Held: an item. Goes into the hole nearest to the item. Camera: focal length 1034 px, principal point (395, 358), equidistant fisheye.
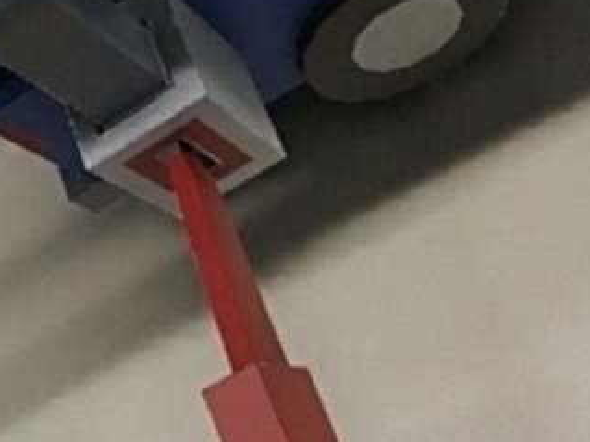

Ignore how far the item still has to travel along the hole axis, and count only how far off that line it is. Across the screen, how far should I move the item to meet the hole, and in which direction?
0.8 mm to the right
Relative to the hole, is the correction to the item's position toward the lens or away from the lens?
Away from the lens
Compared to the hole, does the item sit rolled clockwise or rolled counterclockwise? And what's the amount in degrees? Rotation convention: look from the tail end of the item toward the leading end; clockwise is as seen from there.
counterclockwise, 2.8°
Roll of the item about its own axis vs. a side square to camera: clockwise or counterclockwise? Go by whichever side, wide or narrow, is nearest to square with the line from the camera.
counterclockwise
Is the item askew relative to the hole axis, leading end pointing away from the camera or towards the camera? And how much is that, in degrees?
towards, 5.0°
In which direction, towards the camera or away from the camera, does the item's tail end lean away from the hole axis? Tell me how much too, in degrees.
away, 5.0°
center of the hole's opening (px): (190, 161)
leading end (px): (183, 156)
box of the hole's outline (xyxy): [156, 139, 222, 180]
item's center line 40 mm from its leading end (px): (278, 397)
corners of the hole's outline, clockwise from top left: (156, 156), (183, 139), (222, 166), (197, 180)
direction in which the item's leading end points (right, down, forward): [-0.39, -0.91, 0.16]
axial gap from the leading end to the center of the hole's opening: 0.24 cm
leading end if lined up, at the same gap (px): (195, 173)
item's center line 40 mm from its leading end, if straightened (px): (274, 393)
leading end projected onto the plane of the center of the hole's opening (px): (178, 144)
